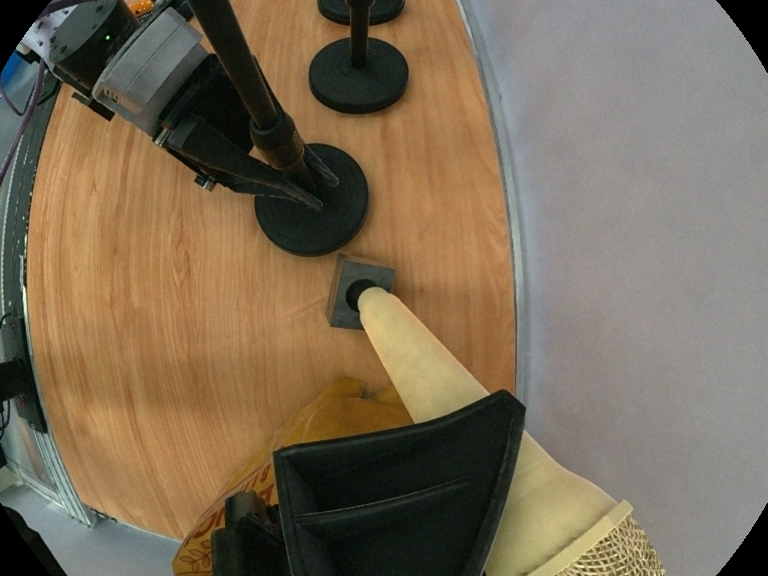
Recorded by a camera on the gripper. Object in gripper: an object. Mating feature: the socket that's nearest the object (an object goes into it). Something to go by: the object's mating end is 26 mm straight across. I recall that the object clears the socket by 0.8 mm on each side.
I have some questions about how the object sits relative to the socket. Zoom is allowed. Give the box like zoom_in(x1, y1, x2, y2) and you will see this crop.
zoom_in(320, 240, 430, 350)
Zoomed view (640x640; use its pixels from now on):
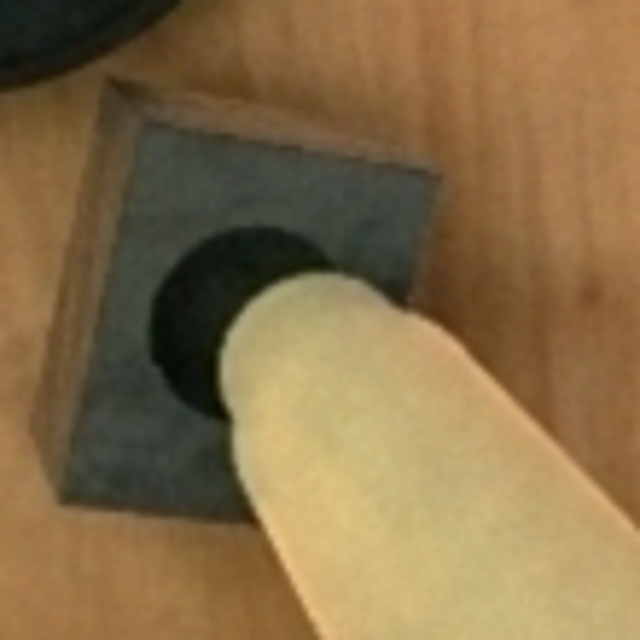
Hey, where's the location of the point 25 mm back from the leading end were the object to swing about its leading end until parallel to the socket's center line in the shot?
(372, 434)
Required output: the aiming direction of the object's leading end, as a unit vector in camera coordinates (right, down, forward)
[-0.31, -0.35, 0.89]
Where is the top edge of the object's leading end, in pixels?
(310, 271)
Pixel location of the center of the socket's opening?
(250, 325)
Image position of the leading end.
(311, 360)
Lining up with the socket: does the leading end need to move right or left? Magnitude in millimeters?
left, 7.1 mm
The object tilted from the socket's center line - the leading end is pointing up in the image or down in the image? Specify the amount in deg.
up, 2°
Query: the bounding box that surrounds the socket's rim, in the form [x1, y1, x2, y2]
[148, 226, 349, 421]
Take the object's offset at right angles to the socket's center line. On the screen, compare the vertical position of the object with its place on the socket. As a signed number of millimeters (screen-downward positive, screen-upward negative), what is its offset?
+4.2 mm
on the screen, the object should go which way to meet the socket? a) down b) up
b
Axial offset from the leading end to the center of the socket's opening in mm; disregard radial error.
4.3 mm
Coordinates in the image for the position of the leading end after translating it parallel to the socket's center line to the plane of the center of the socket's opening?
(301, 348)
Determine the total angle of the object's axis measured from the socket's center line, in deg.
2°
